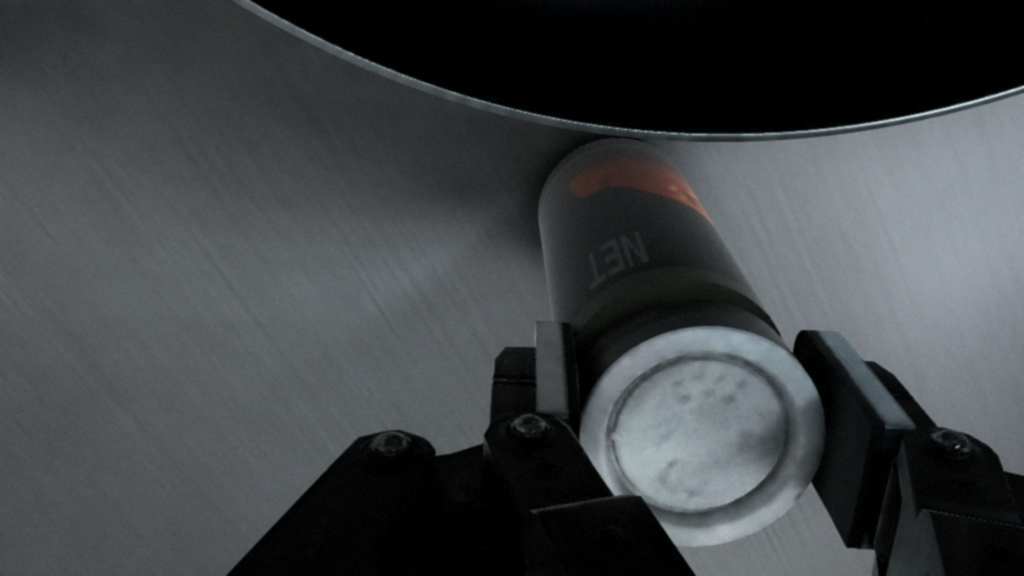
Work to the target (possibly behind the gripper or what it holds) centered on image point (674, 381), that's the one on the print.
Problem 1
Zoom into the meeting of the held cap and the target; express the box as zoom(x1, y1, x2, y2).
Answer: zoom(500, 106, 970, 576)
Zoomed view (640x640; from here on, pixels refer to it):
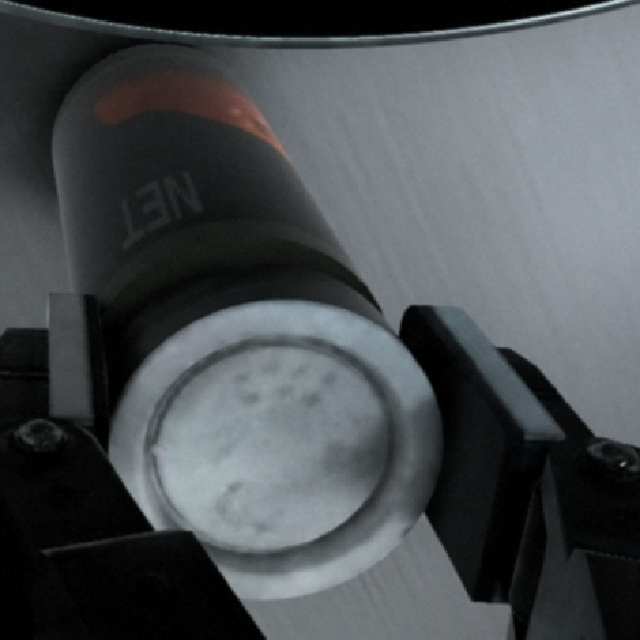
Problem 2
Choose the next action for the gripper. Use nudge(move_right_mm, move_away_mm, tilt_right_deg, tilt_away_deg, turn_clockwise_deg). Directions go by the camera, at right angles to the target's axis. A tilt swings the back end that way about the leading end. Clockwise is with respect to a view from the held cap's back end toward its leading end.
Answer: nudge(-0.5, -2.7, -2, 5, 0)
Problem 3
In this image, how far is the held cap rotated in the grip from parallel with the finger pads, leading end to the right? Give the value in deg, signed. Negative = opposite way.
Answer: -1
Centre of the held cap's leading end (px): [253, 409]
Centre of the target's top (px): [237, 375]
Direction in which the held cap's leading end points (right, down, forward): [-0.01, -0.34, 0.94]
